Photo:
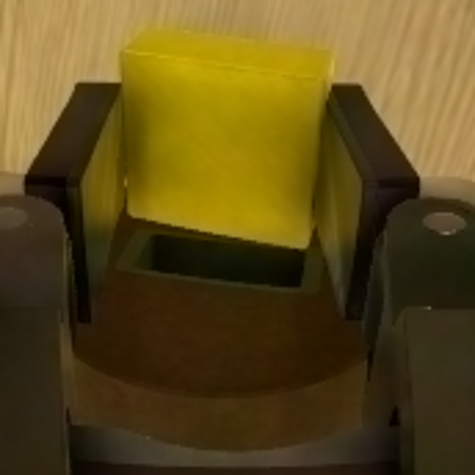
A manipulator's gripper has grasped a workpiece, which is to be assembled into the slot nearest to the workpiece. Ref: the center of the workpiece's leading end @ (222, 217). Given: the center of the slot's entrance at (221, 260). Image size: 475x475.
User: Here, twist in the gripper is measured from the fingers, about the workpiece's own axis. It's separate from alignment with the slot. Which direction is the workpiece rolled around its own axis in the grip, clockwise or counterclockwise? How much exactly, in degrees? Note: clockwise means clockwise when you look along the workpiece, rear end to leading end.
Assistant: Clockwise, 16°
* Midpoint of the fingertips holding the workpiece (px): (218, 132)

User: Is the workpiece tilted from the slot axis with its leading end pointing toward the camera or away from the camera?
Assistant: Away
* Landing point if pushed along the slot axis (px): (221, 319)
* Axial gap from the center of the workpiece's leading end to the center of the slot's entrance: 23.0 mm

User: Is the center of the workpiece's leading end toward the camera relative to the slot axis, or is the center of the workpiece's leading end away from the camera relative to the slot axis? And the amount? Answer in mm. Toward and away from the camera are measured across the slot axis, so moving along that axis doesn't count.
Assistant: Toward, 19.9 mm

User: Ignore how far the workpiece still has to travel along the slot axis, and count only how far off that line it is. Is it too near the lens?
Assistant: Yes
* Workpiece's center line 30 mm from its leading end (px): (227, 60)
